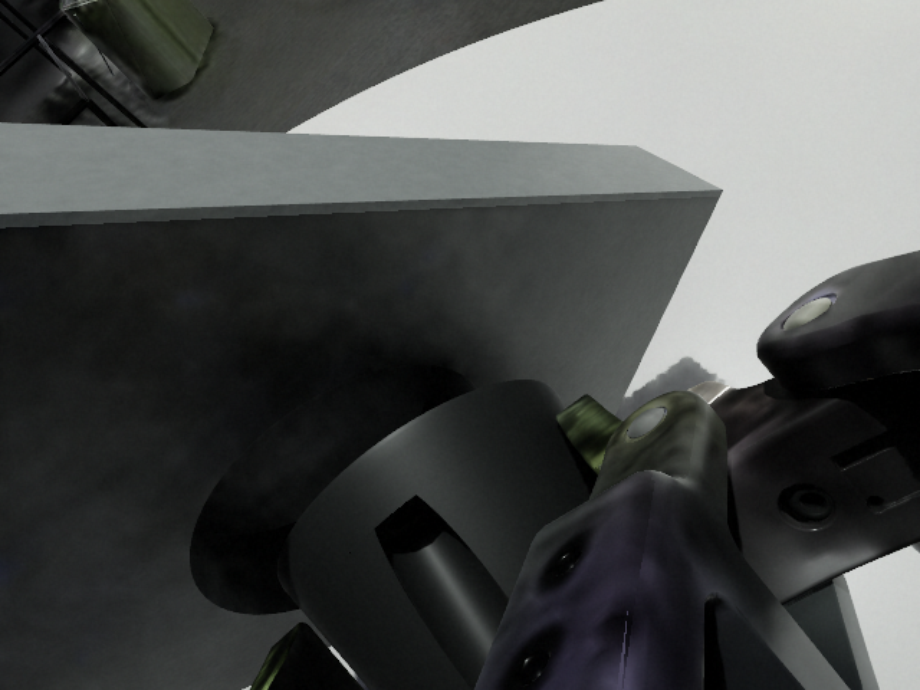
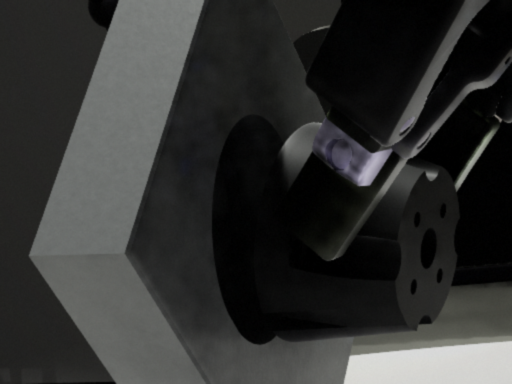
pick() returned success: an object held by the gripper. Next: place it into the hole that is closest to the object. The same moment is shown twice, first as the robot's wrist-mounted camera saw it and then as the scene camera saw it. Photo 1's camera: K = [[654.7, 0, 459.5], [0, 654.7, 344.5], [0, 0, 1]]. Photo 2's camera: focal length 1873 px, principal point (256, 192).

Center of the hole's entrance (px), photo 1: (357, 497)
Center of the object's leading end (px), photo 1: (430, 494)
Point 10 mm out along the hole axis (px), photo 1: (382, 534)
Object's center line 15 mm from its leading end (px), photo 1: (474, 559)
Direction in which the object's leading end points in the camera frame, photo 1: [-0.55, -0.68, 0.49]
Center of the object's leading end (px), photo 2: (305, 232)
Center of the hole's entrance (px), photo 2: (258, 229)
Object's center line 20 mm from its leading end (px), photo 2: (369, 240)
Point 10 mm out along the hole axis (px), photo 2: (291, 228)
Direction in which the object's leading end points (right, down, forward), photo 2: [-0.88, -0.11, 0.46]
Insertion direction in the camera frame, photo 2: [-0.92, 0.04, 0.38]
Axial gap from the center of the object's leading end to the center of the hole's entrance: 10 mm
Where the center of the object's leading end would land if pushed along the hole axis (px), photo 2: (274, 233)
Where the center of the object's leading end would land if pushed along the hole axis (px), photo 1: (405, 461)
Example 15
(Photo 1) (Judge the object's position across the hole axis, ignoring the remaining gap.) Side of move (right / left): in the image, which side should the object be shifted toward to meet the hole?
Left
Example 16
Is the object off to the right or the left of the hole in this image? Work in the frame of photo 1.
The right
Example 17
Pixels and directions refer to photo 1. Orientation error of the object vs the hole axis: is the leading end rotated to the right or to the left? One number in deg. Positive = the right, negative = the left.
4
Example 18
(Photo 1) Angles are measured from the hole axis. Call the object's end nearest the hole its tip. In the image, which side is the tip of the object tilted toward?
Right
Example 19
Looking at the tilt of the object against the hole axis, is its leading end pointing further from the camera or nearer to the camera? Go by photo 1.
Nearer
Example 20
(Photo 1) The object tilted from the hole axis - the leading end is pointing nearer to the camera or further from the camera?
Nearer
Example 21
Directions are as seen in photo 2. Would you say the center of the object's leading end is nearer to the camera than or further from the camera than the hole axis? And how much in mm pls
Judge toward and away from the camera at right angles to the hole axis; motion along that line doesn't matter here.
Further, 12 mm
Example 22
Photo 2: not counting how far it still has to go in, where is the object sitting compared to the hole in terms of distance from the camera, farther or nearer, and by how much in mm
farther, 12 mm
